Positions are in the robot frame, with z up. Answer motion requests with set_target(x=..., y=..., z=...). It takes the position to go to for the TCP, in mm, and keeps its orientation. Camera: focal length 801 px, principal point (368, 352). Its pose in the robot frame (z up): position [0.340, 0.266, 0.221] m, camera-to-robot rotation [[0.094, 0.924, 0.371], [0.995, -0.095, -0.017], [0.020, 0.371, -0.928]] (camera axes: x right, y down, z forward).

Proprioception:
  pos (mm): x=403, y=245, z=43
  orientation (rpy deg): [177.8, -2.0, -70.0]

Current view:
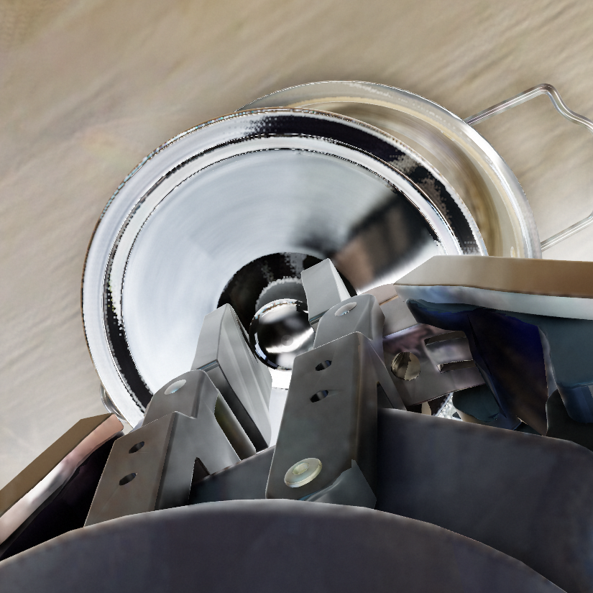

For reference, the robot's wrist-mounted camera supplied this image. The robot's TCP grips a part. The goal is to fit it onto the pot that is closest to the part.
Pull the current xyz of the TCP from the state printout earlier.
x=403, y=245, z=43

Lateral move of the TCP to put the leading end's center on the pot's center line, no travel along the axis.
set_target(x=399, y=258, z=43)

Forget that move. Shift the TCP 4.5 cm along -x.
set_target(x=358, y=245, z=43)
